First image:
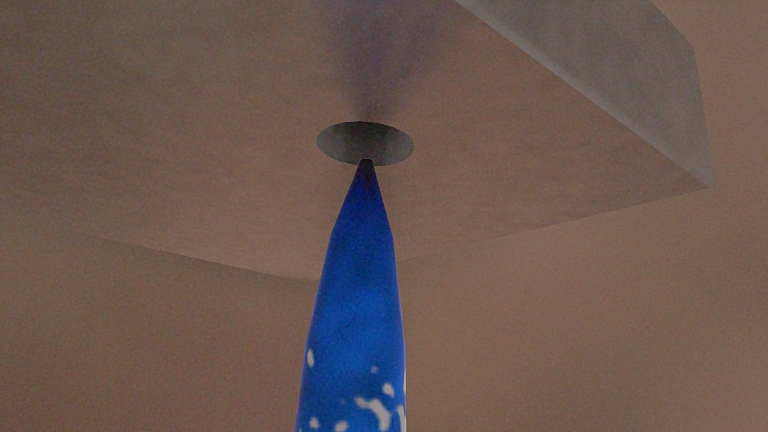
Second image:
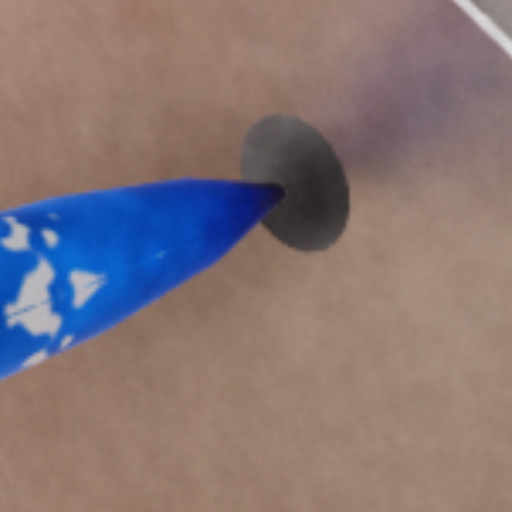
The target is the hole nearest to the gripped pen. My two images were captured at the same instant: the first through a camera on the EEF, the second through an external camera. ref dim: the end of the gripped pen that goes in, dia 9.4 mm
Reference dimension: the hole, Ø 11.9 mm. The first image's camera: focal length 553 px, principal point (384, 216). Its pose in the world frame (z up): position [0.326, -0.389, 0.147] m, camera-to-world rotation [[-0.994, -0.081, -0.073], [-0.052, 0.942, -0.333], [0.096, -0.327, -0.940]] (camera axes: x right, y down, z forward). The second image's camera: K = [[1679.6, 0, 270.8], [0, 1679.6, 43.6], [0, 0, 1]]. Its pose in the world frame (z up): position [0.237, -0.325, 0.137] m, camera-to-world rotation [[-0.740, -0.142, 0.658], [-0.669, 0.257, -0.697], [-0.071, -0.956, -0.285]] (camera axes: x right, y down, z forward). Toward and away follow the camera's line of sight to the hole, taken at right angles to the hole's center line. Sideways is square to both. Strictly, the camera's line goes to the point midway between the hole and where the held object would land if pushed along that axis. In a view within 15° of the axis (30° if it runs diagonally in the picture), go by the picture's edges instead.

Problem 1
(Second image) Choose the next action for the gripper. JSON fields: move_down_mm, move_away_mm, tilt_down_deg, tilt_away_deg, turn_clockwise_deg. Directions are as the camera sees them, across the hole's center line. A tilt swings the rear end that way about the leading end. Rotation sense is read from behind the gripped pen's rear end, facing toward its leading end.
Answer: {"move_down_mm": -0.1, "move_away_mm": 0.2, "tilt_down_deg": 4, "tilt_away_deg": 3, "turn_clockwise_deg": 0}
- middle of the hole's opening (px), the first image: (365, 145)
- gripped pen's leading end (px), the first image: (366, 161)
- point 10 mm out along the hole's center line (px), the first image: (359, 223)
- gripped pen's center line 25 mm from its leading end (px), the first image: (353, 374)
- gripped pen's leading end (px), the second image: (279, 191)
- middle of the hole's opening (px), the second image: (293, 183)
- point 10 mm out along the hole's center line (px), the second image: (209, 223)
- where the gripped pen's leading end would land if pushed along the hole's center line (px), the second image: (295, 183)
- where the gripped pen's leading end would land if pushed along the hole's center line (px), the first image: (367, 145)
